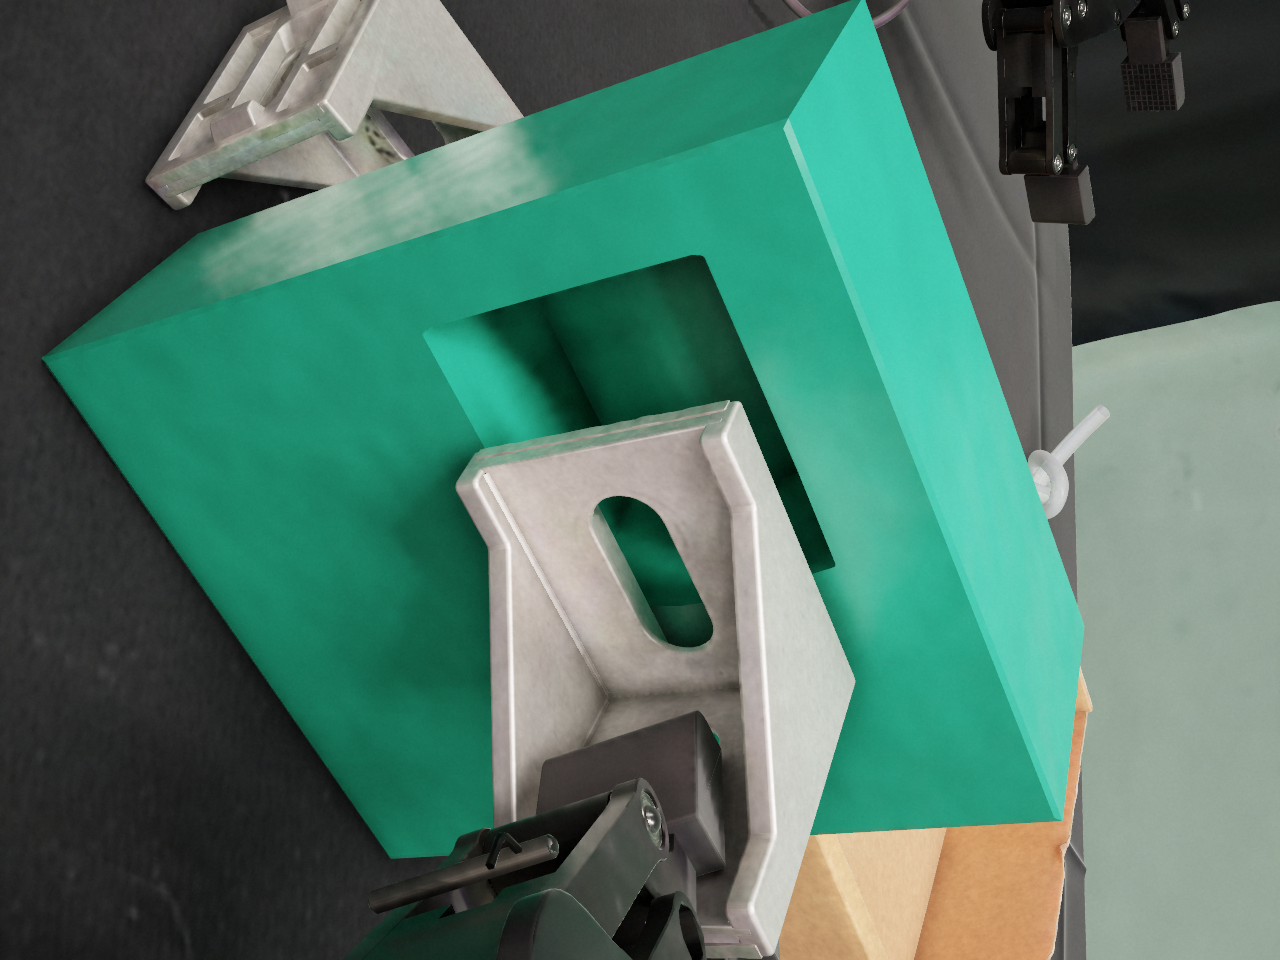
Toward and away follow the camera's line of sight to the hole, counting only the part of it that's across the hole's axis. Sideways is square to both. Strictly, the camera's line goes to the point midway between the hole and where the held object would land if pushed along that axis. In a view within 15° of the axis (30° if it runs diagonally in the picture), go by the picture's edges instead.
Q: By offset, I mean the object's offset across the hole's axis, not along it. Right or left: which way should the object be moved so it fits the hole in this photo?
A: left
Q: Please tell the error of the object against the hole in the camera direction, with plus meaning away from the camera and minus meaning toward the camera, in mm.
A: +10 mm
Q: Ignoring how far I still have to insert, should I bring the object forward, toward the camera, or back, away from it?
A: I should bring it forward.
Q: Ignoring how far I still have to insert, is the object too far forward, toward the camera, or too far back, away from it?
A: It's too far back.
